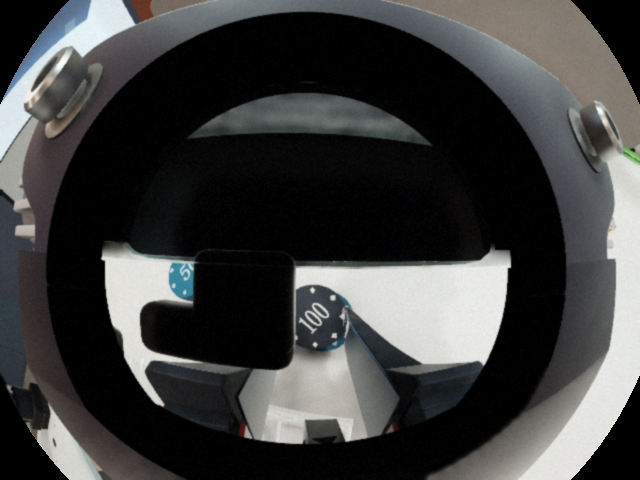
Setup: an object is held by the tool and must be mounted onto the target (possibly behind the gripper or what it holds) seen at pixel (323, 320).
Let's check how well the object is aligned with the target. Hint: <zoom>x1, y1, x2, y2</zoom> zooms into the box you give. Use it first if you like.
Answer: <zoom>260, 250, 390, 380</zoom>
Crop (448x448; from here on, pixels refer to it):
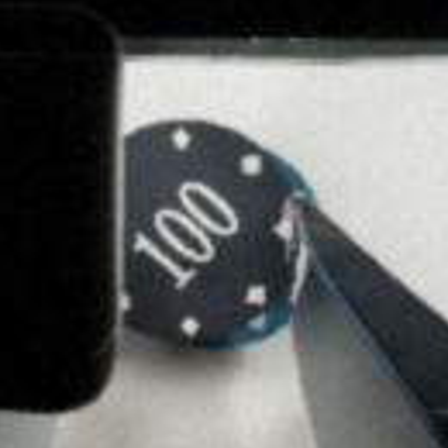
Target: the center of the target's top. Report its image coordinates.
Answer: (217, 242)
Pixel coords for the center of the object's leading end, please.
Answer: (184, 231)
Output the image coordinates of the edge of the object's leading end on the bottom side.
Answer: (182, 336)
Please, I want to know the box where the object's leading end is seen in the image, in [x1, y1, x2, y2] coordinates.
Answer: [71, 119, 297, 336]
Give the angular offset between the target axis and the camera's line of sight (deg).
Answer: 16°
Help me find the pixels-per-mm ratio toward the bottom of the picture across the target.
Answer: 5.4
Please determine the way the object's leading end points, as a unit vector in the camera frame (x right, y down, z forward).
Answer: [-0.06, 0.10, 0.99]
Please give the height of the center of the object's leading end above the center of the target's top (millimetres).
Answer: 9.5 mm
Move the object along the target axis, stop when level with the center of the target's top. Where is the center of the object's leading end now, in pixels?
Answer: (197, 240)
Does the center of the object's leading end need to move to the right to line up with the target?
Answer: Yes
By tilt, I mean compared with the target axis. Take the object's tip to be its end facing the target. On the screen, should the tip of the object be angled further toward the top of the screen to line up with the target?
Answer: No
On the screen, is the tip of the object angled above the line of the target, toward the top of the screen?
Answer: Yes
